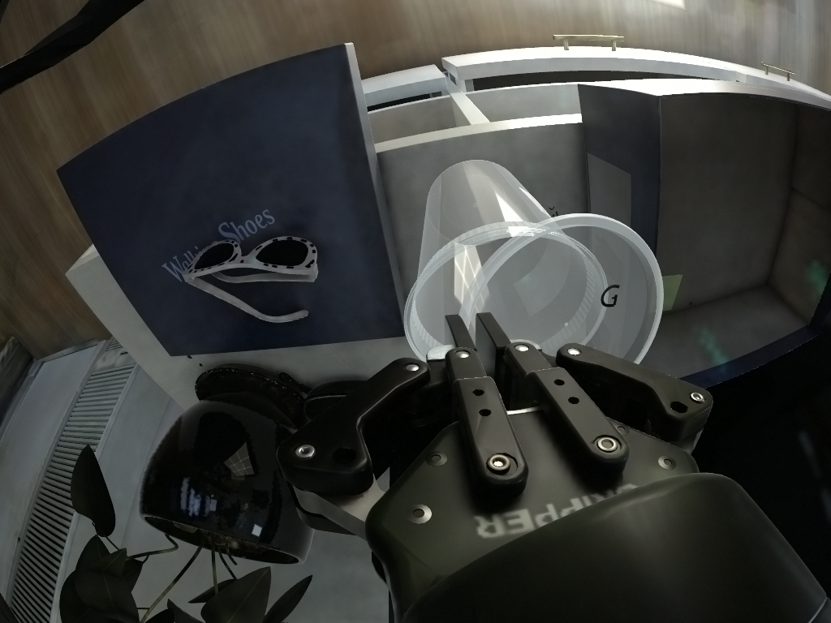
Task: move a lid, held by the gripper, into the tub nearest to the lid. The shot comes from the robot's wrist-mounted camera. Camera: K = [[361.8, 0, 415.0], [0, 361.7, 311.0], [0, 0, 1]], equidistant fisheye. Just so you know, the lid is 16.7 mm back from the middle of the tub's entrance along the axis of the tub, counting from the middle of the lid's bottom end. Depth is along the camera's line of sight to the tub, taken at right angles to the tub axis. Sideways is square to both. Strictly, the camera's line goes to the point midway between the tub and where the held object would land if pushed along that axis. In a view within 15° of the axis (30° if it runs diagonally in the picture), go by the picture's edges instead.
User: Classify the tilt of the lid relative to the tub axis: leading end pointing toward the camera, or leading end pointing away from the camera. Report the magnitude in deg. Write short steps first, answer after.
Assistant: Leading end at (565, 323)
10 mm back along its center line: (573, 333)
If it were straight, that would be at (571, 338)
The difference has a component of 2.8 px toward the camera
At about 1.25 px/mm, that's 2.8 / 1.25 = 2.2 mm
Its back end leans asin(2.2 / 10) = 13° that way, so its leading end points away from the camera
=> 13 degrees away
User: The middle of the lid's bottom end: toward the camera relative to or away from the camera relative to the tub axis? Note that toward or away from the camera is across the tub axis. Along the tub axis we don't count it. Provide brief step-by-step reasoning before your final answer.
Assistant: Leading end at (565, 323), tub at (510, 321)
Gap along the axis ≈ 16.7 mm
Pushed straight in, it lands at (556, 302)
Its miss has a component of 2.0 px toward the camera
Scale that way ≈ 1.25 px/mm
Offset = 2.0 / 1.25 = 1.6 mm
=> Toward
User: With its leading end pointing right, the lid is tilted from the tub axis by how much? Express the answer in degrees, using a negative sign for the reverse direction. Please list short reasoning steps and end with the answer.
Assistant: Leading end at (565, 323)
10 mm back along its center line: (573, 333)
If it were straight, that would be at (571, 338)
The difference has a component of 3.0 px right
At about 1.98 px/mm, that's 3.0 / 1.98 = 1.5 mm
Its back end leans asin(1.5 / 10) = 9° that way, so its leading end points left
=> -9
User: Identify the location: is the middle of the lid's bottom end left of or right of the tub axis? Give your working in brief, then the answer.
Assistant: Leading end at (565, 323), tub at (510, 321)
Gap along the axis ≈ 16.7 mm
Pushed straight in, it lands at (556, 302)
Its miss has a component of 50.5 px right
Scale that way ≈ 1.8 px/mm
Offset = 50.5 / 1.8 = 28.1 mm
=> Right
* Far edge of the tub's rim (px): (532, 373)
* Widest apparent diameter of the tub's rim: 196 px
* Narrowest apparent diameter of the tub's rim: 138 px
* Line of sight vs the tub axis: 47 degrees
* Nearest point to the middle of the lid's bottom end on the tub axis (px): (516, 343)
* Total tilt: 16 degrees
